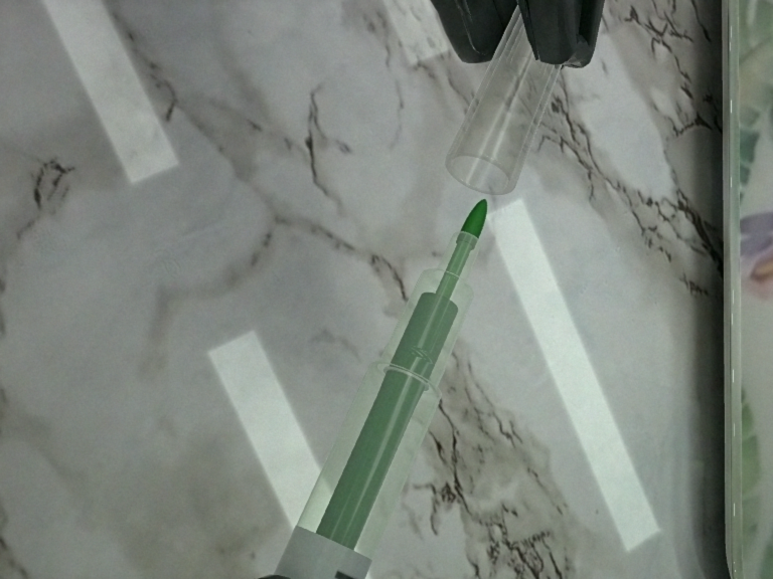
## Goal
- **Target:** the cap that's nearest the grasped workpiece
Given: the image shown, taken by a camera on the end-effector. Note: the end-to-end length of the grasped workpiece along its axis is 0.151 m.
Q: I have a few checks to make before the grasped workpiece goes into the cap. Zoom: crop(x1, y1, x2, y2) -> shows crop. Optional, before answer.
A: crop(360, 90, 660, 390)
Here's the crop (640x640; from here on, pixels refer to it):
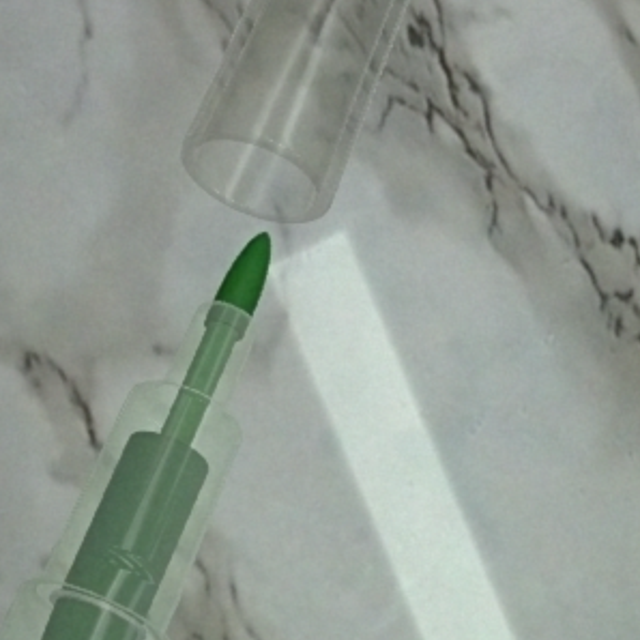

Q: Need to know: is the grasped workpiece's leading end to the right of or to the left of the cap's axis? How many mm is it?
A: right, 2 mm

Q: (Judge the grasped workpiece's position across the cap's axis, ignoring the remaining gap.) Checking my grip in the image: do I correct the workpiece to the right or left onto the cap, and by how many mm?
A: Left, 2 mm

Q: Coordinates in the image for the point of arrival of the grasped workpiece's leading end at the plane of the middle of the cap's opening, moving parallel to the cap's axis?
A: (290, 174)

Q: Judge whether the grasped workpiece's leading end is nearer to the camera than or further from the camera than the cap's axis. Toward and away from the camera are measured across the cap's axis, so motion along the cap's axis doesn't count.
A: nearer

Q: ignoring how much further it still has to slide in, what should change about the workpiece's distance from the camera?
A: make it farther

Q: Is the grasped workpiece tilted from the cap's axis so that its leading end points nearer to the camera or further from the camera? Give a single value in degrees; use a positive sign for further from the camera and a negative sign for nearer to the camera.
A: 1

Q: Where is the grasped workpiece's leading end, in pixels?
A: (266, 232)

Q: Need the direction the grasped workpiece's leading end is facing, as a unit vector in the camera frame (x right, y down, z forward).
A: [0.40, -0.86, 0.32]

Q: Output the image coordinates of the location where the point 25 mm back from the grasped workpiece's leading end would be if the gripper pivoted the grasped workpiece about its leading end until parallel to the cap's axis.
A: (116, 589)

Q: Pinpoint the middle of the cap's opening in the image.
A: (254, 179)

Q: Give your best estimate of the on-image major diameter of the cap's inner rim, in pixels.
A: 130 px

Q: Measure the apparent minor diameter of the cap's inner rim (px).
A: 60 px

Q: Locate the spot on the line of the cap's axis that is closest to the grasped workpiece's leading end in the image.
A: (230, 235)

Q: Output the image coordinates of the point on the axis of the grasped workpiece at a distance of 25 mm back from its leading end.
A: (111, 585)

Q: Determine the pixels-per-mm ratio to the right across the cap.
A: 15.4

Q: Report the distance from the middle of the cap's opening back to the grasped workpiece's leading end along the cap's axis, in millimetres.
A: 4 mm

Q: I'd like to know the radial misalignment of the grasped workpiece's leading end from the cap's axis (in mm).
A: 3 mm
